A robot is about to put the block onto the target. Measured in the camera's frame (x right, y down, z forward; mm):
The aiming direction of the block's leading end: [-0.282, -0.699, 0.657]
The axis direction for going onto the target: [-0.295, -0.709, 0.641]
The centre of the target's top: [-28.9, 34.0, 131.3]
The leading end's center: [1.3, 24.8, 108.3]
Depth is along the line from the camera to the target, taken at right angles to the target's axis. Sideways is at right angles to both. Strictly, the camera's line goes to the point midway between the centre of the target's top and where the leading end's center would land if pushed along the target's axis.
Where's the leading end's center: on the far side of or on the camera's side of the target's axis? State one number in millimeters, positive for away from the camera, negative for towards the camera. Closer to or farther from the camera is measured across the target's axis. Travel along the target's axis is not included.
-22.1
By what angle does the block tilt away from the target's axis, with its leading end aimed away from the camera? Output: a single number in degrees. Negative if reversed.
1
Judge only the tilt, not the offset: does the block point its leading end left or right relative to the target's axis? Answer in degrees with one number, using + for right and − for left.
1
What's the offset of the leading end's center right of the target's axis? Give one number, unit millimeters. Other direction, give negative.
27.1
